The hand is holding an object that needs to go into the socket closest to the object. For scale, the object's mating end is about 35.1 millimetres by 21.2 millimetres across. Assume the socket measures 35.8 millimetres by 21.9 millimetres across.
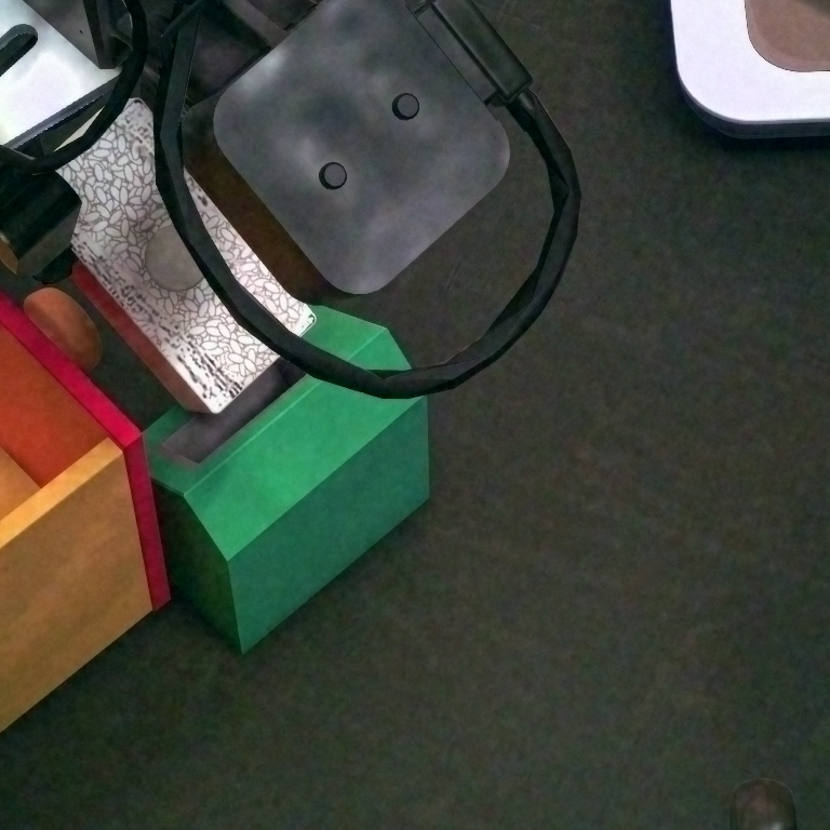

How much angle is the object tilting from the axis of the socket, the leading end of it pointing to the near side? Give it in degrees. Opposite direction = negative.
10
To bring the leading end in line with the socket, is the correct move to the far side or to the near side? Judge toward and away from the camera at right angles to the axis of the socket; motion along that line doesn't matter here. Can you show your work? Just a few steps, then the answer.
Leading end at [253, 367], socket at [234, 408]
Gap along the axis ≈ 4.7 mm
Pushed straight in, it lands at [263, 382]
Its miss has a component of 6.4 px to the far side
Scale that way ≈ 1.71 px/mm
Offset = 6.4 / 1.71 = 3.7 mm
So: Near side
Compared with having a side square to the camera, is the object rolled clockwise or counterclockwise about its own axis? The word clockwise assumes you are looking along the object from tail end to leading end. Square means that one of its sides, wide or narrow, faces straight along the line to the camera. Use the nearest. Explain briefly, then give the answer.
Across its leading end, its midline runs from [202, 415] to [304, 319]
Square to the camera, that would run from [198, 413] to [308, 321]
So it's rolled about 14° counterclockwise
So: Counterclockwise
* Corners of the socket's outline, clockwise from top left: [159, 445], [269, 354], [310, 370], [198, 463]
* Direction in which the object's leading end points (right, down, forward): [0.61, 0.74, 0.28]
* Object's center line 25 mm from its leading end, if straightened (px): [201, 286]
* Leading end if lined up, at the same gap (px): [225, 393]
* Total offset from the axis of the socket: 9.9 mm
